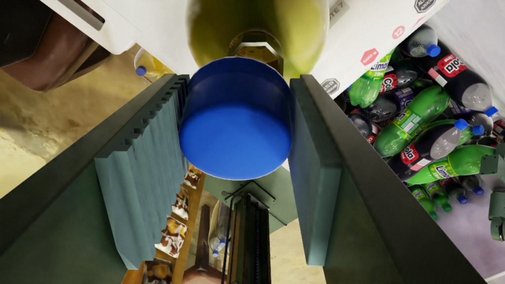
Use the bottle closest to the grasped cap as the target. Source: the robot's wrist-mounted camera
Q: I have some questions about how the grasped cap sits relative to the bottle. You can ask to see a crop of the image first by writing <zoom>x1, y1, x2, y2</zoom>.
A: <zoom>110, 0, 340, 230</zoom>
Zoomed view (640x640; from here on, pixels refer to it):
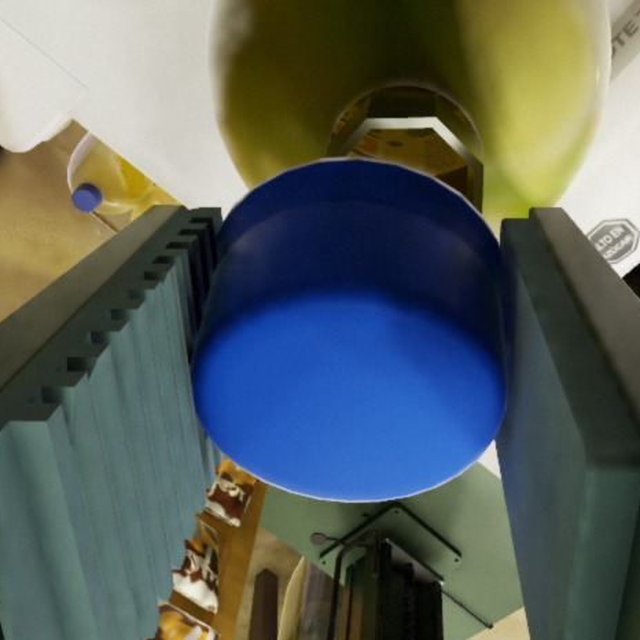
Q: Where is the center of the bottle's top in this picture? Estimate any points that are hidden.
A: (401, 200)
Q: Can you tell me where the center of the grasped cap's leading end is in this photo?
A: (358, 289)
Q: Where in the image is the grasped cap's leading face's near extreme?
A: (367, 156)
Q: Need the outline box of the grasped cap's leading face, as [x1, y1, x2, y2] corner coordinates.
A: [210, 157, 504, 389]
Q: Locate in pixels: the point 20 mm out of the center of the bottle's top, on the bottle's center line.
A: (399, 254)
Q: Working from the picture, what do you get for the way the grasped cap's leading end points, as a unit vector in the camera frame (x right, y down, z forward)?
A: [0.02, -0.73, 0.69]
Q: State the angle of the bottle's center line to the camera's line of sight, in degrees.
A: 19
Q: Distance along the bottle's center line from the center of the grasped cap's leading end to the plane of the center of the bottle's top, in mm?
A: 36 mm
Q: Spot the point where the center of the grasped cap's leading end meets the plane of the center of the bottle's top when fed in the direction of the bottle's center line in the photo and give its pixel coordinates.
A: (373, 182)
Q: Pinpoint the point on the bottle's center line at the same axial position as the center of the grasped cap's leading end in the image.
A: (396, 311)
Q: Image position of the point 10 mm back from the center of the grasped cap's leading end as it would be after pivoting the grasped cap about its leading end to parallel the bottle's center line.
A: (351, 333)
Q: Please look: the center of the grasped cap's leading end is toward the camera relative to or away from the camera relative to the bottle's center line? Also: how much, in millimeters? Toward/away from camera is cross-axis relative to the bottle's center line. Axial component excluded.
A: 2 mm toward
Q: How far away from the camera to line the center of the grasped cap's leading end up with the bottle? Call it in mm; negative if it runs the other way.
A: 2
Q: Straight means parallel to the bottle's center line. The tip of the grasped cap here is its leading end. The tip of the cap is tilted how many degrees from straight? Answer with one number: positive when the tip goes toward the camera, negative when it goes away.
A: +13°
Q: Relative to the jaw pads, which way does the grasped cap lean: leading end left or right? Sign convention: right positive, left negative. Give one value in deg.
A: 0
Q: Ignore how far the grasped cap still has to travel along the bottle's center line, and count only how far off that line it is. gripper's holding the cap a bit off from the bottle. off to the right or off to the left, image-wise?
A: to the left
